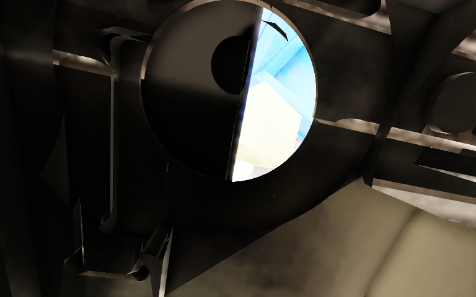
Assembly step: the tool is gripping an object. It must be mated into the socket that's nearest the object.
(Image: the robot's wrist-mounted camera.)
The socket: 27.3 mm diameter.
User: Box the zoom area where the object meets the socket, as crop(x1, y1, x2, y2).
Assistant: crop(190, 110, 290, 210)
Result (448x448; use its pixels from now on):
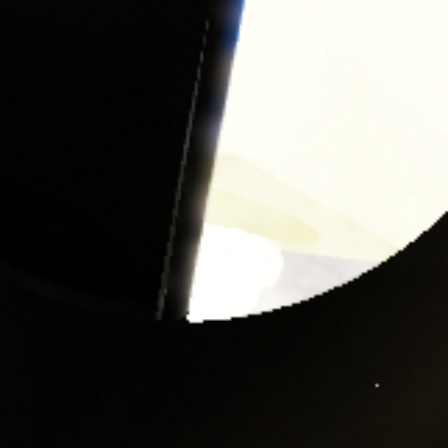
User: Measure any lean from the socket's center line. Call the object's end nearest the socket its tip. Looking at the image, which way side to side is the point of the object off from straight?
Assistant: Left
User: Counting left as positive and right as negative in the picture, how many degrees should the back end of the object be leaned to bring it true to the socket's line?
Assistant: 10°
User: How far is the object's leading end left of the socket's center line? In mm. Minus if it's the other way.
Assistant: 3.6
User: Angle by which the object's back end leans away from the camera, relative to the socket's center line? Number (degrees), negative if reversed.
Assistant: -5
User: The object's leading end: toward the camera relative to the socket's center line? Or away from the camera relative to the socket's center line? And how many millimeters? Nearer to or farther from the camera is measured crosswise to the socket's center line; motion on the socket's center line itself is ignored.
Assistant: Can't tell exactly from this view: probably between 2.0 mm toward and 8.0 mm away. A closer look or another angle would help.
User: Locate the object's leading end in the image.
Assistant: (209, 243)
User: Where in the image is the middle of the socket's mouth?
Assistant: (242, 214)
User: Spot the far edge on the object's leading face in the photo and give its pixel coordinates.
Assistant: (206, 259)
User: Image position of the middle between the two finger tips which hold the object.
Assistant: (180, 422)
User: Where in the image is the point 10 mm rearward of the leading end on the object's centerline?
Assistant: (200, 302)
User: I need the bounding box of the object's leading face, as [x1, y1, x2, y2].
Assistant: [137, 220, 283, 262]
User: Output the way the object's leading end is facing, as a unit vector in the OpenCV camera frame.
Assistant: [0.15, -0.93, 0.33]
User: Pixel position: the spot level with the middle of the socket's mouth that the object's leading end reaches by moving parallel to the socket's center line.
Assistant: (222, 208)
